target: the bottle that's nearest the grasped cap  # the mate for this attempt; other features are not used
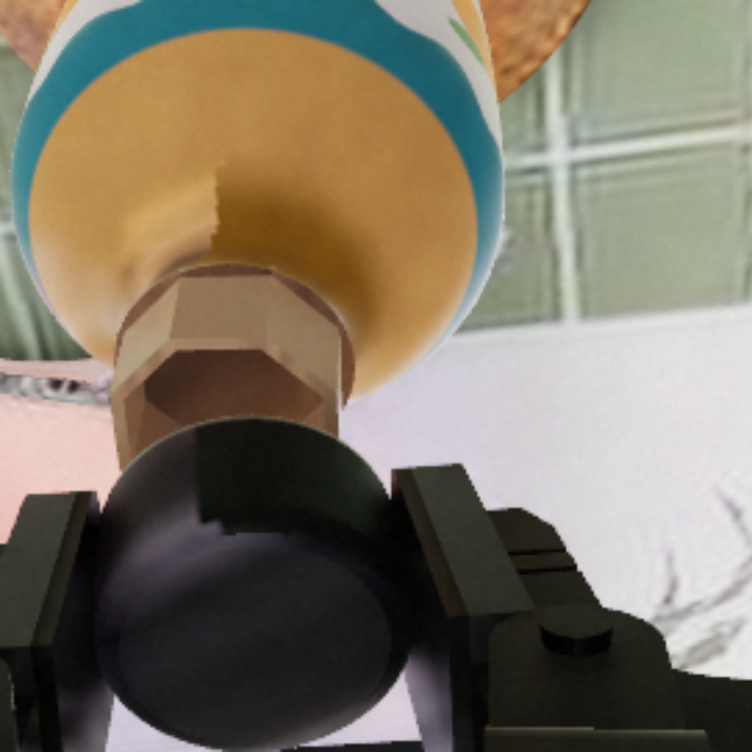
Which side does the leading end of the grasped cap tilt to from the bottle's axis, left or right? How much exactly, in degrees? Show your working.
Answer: Leading end at (246, 526)
10 mm back along its center line: (250, 593)
If it were straight, that would be at (238, 595)
The difference has a component of 11.6 px right
At about 10.47 px/mm, that's 11.6 / 10.47 = 1.1 mm
Its back end leans asin(1.1 / 10) = 6° that way, so its leading end points left
=> Left, 6°
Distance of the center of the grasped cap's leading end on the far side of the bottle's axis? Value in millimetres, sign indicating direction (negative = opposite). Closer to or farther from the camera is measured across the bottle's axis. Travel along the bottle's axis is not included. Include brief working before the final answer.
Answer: Leading end at (246, 526), bottle at (224, 432)
Gap along the axis ≈ 5.4 mm
Pushed straight on, it lands at (249, 492)
Its miss has a component of 55.9 px away from the camera
Scale that way ≈ 7.63 px/mm
Offset = 55.9 / 7.63 = 7.3 mm
=> 7.3
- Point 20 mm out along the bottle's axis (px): (206, 567)
